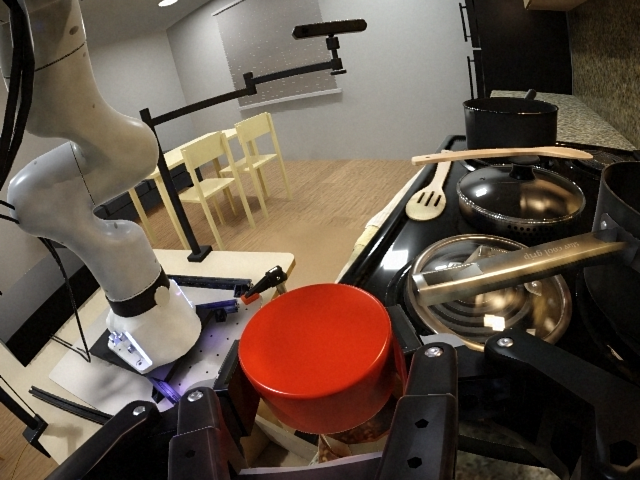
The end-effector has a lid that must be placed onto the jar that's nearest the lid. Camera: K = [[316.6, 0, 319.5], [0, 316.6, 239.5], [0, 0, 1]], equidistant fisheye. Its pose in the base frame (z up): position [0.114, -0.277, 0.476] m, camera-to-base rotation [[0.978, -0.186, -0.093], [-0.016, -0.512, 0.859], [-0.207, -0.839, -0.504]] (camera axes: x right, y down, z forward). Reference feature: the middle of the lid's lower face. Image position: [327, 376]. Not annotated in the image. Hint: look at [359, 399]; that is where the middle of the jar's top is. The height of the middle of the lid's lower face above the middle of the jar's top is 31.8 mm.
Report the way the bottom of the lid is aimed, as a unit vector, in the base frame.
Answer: [0.01, 0.00, -1.00]
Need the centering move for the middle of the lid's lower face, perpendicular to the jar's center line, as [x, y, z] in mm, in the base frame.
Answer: [9.5, 5.1, 0.0]
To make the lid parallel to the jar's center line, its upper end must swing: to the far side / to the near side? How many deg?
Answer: 0.1° to the far side
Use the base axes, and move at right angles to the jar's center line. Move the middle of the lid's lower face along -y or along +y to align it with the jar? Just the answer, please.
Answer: +y
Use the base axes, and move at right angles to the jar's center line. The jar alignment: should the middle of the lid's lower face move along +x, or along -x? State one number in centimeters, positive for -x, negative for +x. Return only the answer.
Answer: -0.95
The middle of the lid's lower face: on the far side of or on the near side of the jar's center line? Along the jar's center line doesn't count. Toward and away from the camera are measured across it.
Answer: near side
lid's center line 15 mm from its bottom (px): [319, 354]
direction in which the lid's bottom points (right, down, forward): [0.22, 0.83, 0.51]
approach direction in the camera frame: [0.21, 0.84, 0.50]
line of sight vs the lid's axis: 35.6°
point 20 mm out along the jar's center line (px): [353, 378]
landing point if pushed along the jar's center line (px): [340, 411]
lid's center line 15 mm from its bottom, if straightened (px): [320, 354]
